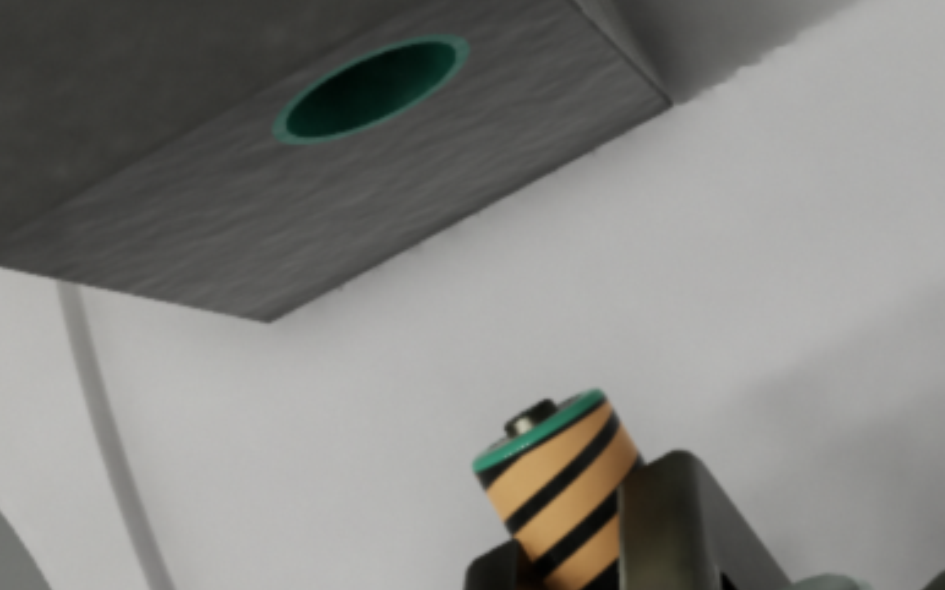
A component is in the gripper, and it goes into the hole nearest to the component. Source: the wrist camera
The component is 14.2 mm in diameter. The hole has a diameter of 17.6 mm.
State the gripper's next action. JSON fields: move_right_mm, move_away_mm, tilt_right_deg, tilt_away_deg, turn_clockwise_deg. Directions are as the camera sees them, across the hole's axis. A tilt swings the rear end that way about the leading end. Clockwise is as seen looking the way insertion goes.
{"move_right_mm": -0.4, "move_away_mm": -4.7, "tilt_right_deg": -6, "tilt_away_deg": -12, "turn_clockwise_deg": 0}

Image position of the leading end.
[526, 411]

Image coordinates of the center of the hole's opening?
[371, 91]

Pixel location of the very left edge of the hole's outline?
[287, 130]

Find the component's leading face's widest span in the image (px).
145

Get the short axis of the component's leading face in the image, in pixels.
9

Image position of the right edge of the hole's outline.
[455, 51]

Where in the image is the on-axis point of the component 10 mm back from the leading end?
[582, 505]

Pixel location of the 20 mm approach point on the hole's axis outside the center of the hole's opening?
[459, 278]

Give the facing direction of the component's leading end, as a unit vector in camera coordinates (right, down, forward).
[-0.51, -0.86, 0.08]

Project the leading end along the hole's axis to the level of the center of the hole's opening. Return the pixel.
[382, 103]
